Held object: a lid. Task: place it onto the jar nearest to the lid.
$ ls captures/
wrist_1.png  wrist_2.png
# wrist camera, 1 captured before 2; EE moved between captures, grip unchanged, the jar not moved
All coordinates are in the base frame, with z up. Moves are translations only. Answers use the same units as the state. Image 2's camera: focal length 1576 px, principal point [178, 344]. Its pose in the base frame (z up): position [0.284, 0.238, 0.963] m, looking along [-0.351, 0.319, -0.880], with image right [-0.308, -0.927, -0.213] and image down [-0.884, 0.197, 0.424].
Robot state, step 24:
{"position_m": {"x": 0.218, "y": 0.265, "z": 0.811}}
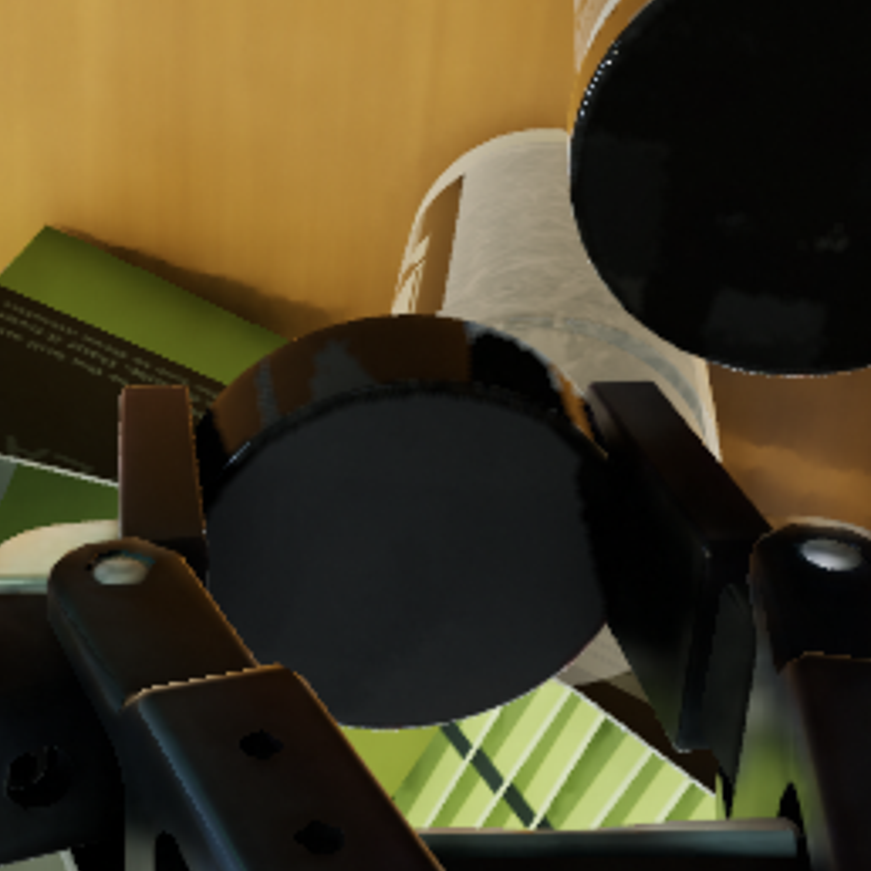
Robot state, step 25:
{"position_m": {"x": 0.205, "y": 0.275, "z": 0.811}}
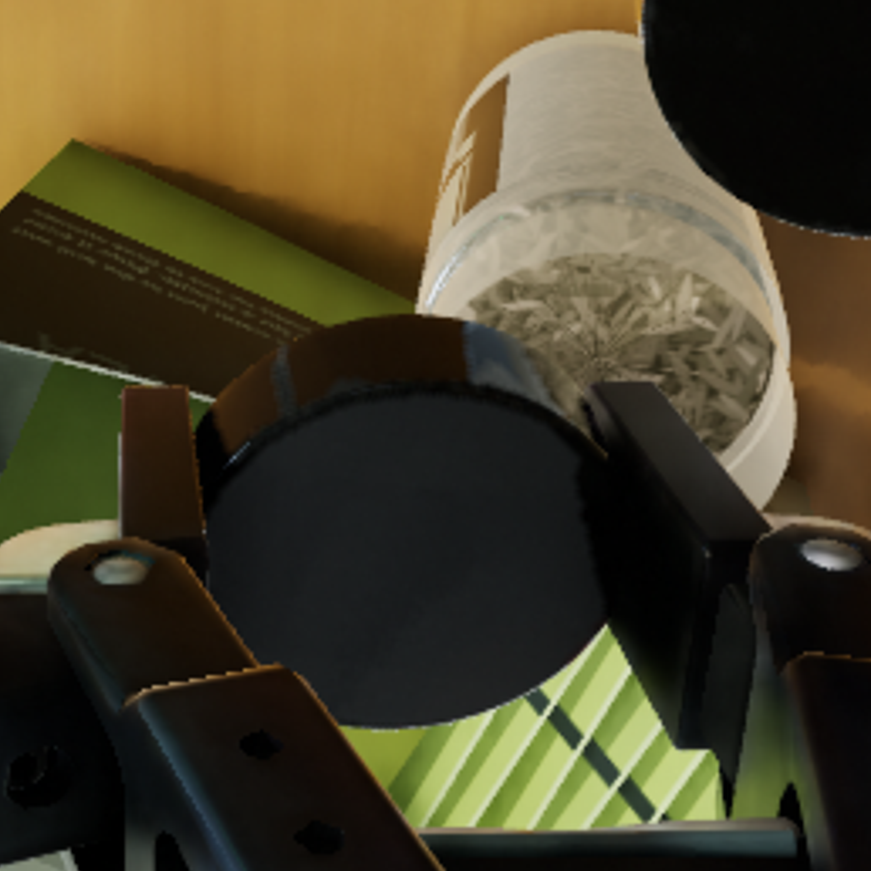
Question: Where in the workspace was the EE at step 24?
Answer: {"x": 0.218, "y": 0.265, "z": 0.811}
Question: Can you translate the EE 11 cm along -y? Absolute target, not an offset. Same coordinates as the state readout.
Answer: {"x": 0.205, "y": 0.165, "z": 0.811}
